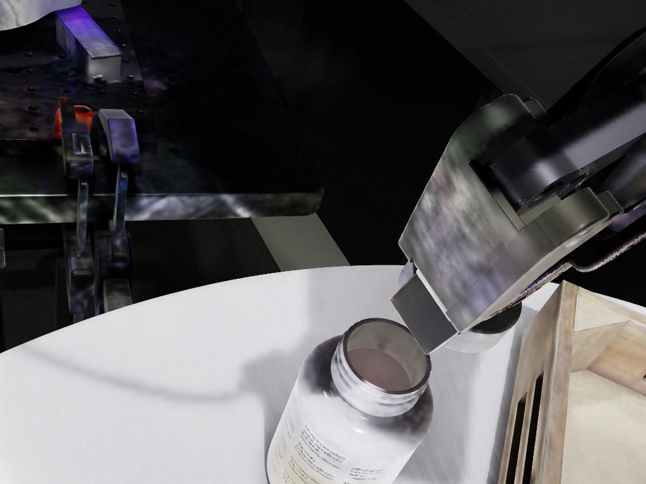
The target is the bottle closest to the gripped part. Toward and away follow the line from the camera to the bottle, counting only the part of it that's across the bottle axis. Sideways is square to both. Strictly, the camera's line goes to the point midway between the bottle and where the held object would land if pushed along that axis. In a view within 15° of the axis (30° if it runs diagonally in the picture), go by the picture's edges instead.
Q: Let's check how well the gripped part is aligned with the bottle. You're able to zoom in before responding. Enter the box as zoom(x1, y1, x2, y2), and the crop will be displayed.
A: zoom(300, 184, 600, 484)
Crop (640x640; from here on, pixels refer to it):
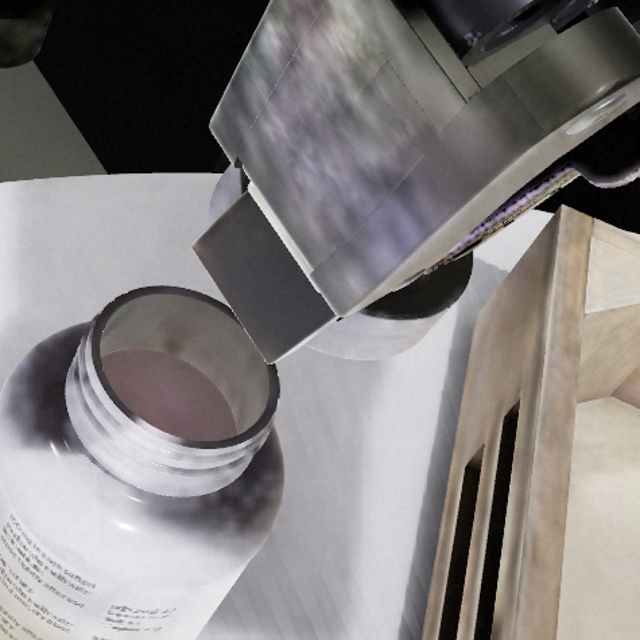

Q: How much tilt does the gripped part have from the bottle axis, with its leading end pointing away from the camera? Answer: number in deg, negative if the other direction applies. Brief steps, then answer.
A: If it were straight, the gripped part would be seen about 48° from end-on
It's seen about 46° from end-on
Its rear end leans 48 - 46 = 2° towards the camera, so its leading end points away from the camera
Answer: 2

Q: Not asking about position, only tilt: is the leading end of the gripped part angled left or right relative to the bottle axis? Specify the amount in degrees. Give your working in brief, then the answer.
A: Leading end at (325, 249)
10 mm back along its center line: (355, 213)
If it were straight, that would be at (350, 208)
The difference has a component of 6.9 px right
At about 6.69 px/mm, that's 6.9 / 6.69 = 1.0 mm
Its rear end leans asin(1.0 / 10) = 6° that way, so its leading end points left
Answer: left, 6°
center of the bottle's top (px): (186, 363)
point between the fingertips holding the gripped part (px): (335, 251)
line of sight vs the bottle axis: 41°
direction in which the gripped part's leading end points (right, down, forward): [-0.32, 0.62, 0.72]
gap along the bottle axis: 36.4 mm
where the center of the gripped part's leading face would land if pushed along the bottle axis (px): (246, 381)
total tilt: 6°
